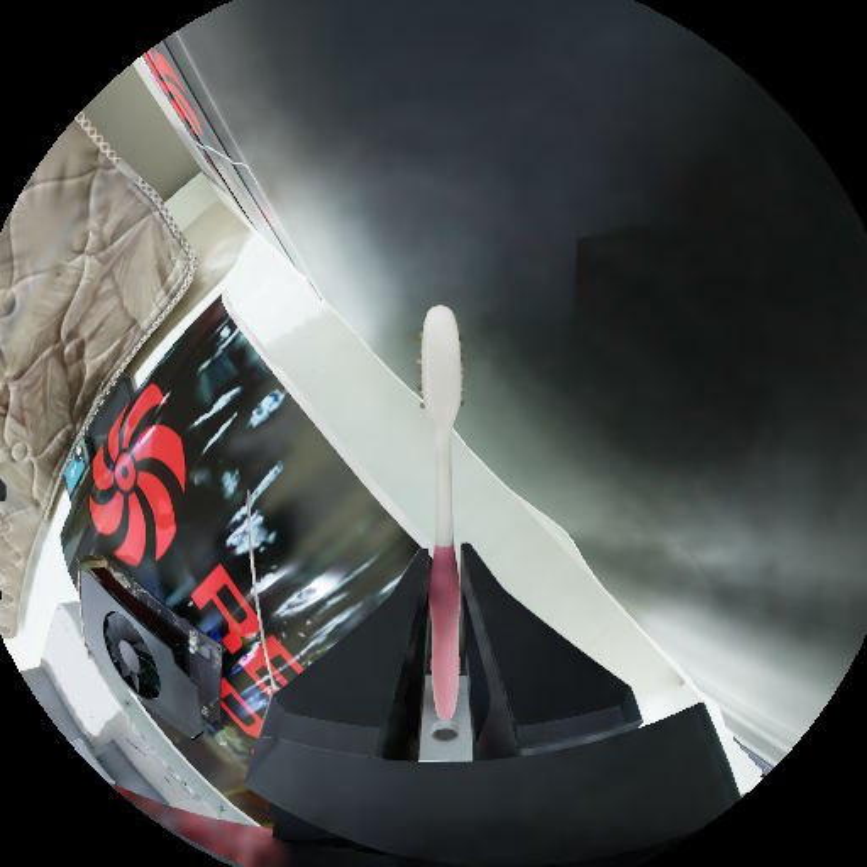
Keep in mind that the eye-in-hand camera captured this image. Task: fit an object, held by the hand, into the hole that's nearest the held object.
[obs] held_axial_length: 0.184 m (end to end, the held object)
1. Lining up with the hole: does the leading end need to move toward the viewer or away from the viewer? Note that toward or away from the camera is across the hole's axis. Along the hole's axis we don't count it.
toward
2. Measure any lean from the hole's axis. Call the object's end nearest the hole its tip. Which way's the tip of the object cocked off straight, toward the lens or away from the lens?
Toward
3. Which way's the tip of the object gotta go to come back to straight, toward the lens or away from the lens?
Away
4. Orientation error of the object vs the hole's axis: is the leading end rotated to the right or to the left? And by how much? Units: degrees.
left, 0.2 deg
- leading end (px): (445, 718)
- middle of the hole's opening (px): (444, 730)
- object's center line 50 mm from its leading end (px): (445, 662)
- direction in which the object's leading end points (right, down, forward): [0.02, 0.98, 0.18]
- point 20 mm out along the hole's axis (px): (444, 714)
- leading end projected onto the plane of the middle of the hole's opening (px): (445, 719)
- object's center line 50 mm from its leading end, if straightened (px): (444, 667)
